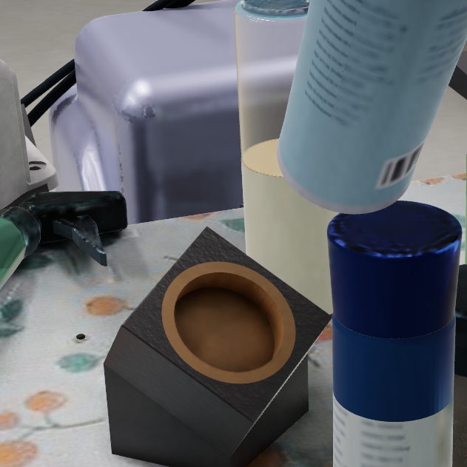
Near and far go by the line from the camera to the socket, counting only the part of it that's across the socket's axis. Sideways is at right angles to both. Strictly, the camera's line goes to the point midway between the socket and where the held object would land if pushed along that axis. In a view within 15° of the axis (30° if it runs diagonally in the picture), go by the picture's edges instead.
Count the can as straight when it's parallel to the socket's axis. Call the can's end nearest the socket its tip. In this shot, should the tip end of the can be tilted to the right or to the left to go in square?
It should be tilted to the left.
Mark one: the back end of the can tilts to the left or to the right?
left
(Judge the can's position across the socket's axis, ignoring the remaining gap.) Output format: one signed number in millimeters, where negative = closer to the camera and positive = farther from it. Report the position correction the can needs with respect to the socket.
18
